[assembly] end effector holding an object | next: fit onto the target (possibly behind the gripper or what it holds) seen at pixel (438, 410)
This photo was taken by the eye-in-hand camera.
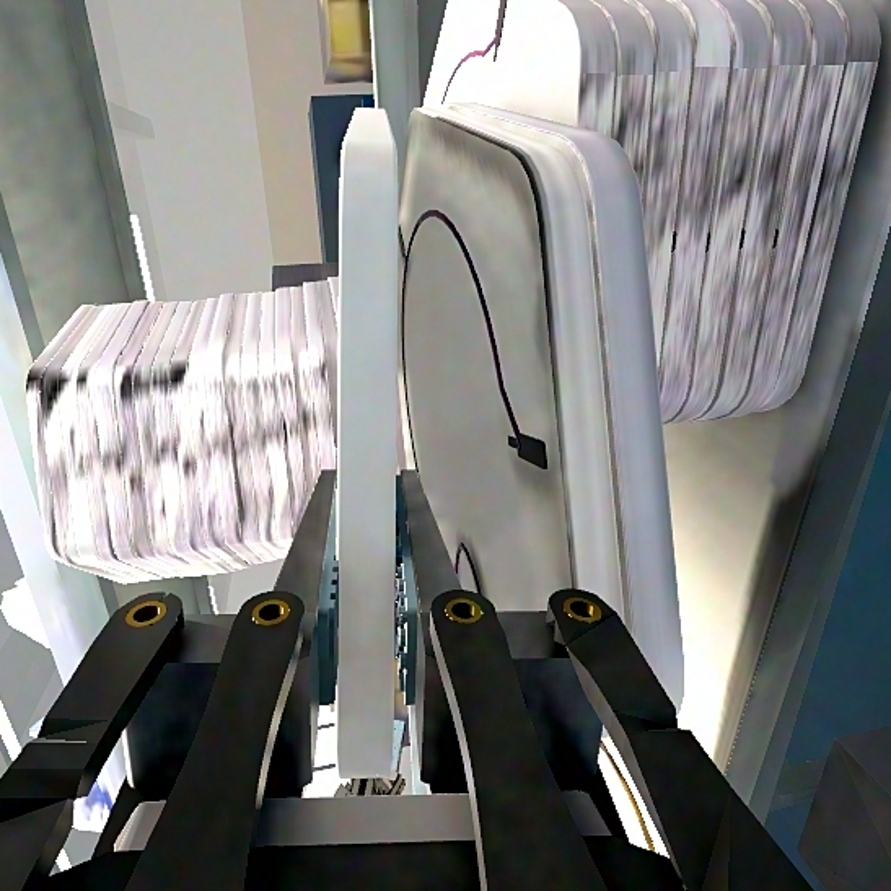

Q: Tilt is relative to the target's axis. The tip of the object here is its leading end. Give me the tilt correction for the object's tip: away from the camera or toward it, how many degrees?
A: Away from the camera, 5°
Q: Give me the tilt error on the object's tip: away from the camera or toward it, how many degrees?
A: Toward the camera, 5°
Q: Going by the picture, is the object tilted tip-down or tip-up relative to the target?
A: tip-down
